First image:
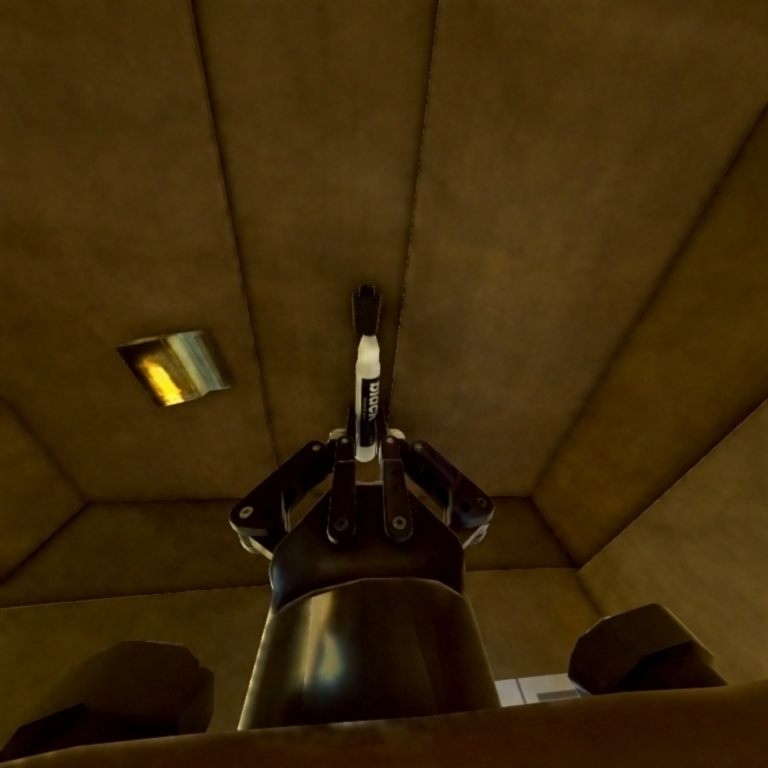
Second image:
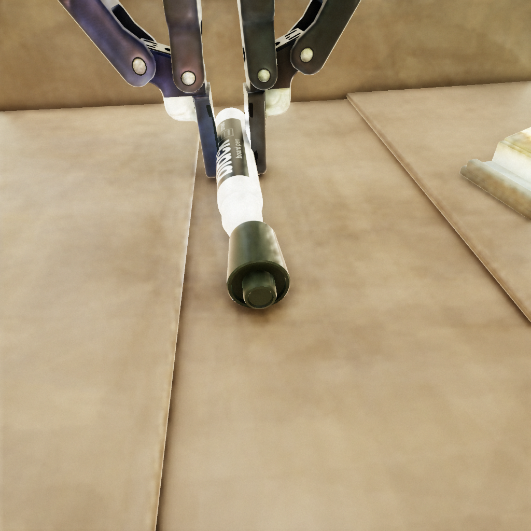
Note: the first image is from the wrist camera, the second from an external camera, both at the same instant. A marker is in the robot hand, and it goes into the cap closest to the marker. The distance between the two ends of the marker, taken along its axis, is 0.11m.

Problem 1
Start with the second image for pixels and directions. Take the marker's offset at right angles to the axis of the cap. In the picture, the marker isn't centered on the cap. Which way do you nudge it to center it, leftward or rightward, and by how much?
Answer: Rightward, 2.7 mm
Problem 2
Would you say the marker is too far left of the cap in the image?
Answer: Yes
